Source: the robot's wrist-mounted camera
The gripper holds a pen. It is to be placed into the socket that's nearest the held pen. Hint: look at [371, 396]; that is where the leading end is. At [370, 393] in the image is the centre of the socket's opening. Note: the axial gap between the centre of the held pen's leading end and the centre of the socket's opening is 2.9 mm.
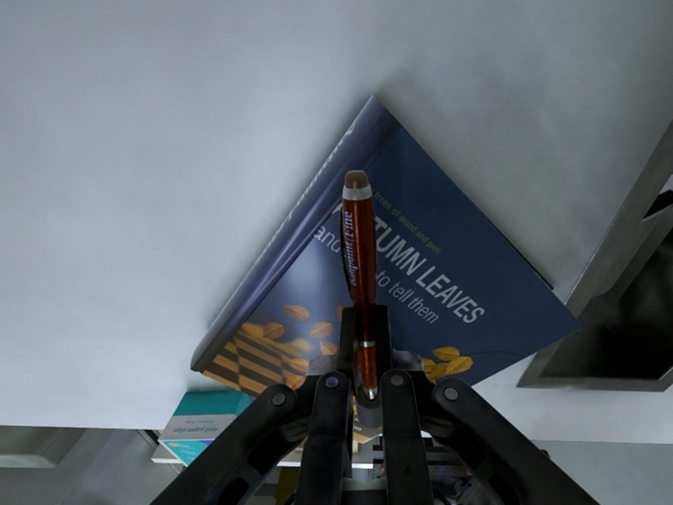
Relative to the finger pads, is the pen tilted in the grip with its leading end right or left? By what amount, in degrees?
0°

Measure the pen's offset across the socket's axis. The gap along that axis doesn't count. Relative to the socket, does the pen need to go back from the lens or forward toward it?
Back from the lens, 4.1 mm.

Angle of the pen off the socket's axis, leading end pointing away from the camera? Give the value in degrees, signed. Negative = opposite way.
0
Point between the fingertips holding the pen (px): [366, 319]
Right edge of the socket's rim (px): [380, 393]
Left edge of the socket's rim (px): [361, 394]
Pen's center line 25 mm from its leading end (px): [369, 372]
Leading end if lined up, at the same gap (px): [370, 391]
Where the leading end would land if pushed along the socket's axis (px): [371, 399]
